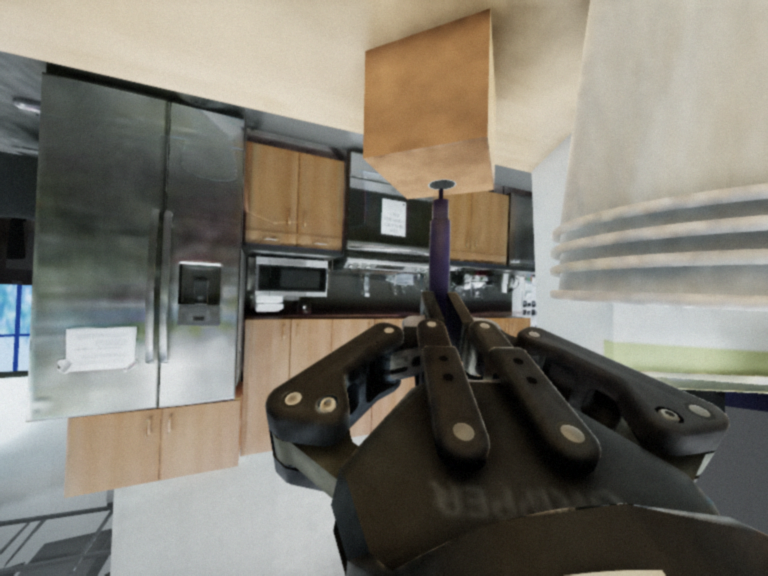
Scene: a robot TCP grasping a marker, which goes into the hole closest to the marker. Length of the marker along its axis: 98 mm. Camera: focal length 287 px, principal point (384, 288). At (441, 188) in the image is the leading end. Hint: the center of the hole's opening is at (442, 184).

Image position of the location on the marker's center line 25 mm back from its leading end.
(440, 231)
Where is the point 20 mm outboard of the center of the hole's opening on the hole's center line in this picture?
(441, 220)
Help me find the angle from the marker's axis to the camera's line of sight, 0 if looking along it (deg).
70
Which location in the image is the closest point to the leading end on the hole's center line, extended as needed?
(442, 186)
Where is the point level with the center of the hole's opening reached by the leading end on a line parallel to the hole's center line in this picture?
(441, 187)
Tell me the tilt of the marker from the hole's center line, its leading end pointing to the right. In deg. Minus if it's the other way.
0
